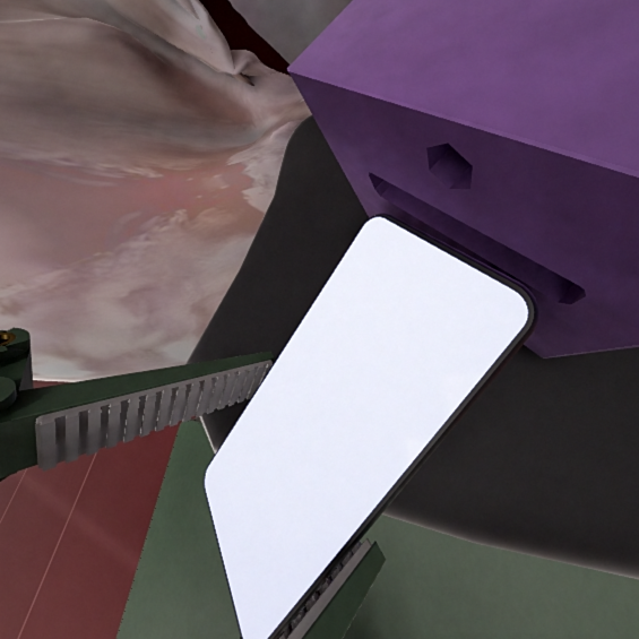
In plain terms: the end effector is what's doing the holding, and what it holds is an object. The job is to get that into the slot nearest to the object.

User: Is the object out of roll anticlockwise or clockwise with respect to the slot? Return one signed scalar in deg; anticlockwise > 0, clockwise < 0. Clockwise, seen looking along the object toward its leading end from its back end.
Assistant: 4.9
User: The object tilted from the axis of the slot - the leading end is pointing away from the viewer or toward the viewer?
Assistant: toward
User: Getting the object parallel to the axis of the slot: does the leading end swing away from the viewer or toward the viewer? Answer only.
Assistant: away
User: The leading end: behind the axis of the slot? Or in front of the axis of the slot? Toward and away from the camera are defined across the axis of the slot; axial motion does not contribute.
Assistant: behind
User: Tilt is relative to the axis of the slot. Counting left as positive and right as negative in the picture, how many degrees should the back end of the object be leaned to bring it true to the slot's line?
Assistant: 7.2°
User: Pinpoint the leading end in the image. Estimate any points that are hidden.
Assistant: (445, 244)
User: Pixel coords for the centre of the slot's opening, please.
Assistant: (449, 227)
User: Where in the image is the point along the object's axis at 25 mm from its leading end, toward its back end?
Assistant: (404, 302)
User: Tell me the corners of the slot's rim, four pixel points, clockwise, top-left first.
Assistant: (366, 170), (592, 292), (565, 307), (376, 194)
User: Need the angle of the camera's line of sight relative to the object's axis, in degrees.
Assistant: 81.0
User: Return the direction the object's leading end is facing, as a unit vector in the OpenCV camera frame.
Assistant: [0.55, -0.82, -0.14]
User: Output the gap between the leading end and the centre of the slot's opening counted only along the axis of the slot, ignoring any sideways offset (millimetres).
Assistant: 3
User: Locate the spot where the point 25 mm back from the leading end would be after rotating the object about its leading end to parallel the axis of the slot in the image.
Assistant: (397, 297)
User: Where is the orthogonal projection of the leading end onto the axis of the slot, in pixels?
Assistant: (444, 233)
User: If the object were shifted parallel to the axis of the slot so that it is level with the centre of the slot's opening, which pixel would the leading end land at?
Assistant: (450, 239)
